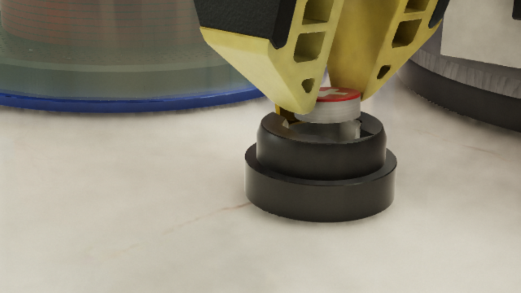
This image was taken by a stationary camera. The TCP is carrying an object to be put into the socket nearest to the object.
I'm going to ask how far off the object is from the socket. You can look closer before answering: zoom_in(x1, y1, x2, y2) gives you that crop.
zoom_in(240, 30, 440, 230)
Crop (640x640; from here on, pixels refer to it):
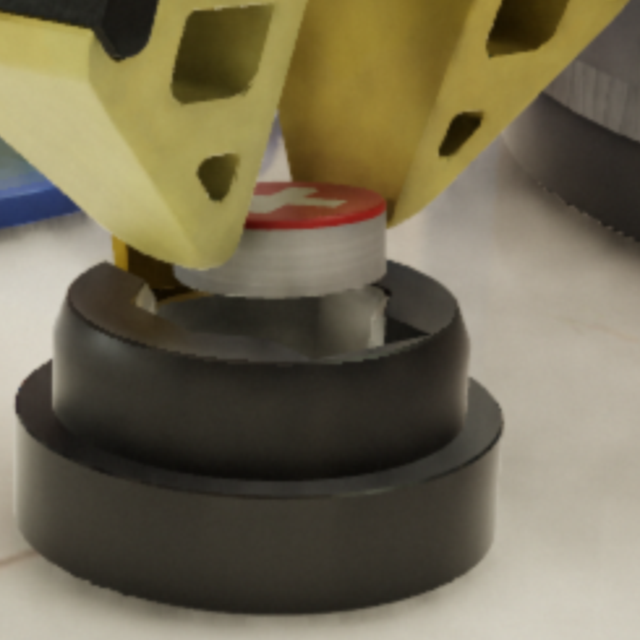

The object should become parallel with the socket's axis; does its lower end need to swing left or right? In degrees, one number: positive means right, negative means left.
-3.2

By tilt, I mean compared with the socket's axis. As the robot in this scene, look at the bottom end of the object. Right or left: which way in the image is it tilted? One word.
right

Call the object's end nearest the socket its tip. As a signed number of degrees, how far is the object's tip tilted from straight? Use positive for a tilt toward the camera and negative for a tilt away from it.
+5.5°

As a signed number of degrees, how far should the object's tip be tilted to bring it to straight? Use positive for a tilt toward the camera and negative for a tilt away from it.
-5.5°
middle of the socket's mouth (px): x=273, y=301
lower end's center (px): x=279, y=275
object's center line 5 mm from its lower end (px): x=279, y=228
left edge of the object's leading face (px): x=174, y=276
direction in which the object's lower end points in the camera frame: [0.03, 0.97, 0.25]
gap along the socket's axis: 3.0 mm
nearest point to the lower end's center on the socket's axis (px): x=274, y=274
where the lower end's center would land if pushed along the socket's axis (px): x=278, y=302
